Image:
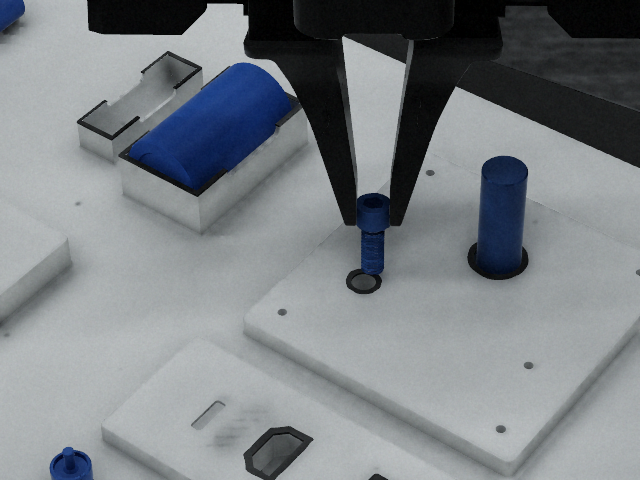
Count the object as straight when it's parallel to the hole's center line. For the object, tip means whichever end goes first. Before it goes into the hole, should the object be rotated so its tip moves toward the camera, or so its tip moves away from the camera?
It should be rotated so its tip moves away from the camera.

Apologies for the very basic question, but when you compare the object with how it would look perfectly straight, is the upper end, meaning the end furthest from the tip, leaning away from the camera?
Yes

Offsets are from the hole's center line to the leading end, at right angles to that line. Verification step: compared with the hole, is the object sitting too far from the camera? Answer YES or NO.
YES

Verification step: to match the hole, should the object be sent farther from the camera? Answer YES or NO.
NO

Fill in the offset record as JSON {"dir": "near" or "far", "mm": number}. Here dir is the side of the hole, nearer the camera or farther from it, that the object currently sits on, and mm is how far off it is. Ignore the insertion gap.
{"dir": "far", "mm": 4.8}

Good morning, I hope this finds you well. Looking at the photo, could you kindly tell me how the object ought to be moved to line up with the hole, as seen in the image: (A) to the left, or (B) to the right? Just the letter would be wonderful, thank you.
A

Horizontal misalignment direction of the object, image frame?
right

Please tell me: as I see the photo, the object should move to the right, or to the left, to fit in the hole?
To the left
